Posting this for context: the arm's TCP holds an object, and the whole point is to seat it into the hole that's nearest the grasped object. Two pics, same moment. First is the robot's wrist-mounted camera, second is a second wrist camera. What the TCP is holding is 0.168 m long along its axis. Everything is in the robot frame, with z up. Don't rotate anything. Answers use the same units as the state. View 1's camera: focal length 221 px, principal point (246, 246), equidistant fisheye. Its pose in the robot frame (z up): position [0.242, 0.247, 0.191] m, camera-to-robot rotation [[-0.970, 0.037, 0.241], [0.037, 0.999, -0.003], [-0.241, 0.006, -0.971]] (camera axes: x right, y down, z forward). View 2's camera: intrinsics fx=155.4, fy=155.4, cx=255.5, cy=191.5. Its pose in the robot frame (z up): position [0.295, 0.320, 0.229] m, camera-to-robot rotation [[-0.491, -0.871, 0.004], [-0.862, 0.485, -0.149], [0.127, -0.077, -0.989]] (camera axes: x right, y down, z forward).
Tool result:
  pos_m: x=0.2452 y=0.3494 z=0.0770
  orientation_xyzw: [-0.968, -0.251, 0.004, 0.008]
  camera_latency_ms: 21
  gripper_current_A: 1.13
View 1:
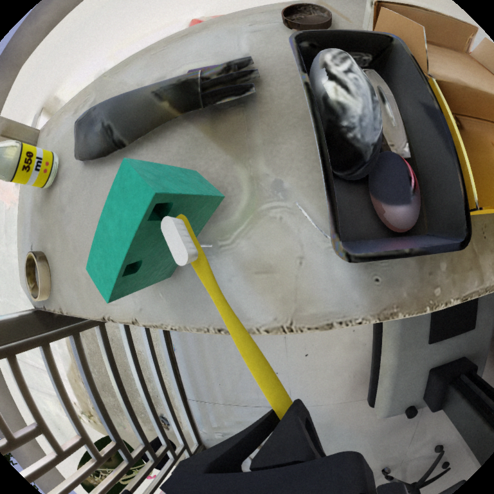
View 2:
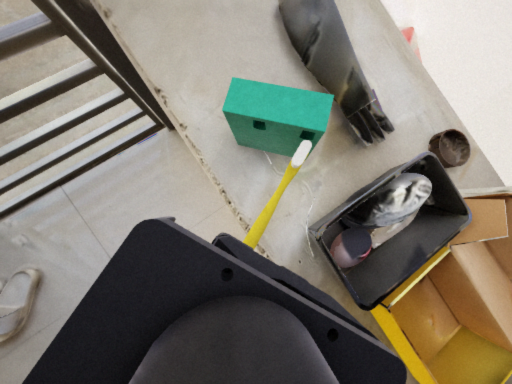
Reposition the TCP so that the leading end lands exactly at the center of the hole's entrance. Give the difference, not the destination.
x=0.0070 y=-0.0037 z=0.0011
